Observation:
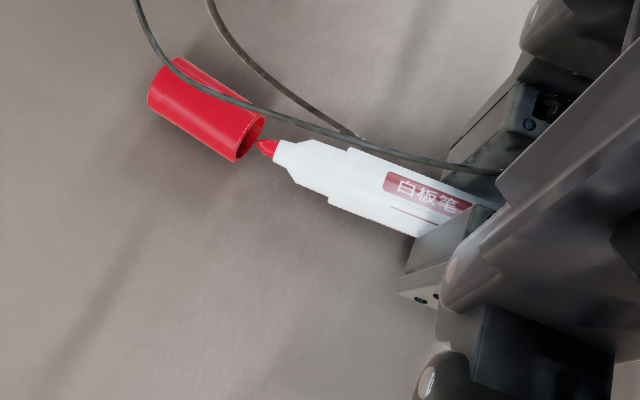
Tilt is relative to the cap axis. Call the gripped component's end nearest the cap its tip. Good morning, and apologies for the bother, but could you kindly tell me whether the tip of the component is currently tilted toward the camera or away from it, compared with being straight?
Toward
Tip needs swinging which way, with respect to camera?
Away from the camera.
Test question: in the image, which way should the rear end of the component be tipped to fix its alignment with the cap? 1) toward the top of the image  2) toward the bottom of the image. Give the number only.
2
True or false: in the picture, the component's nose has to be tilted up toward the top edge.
True
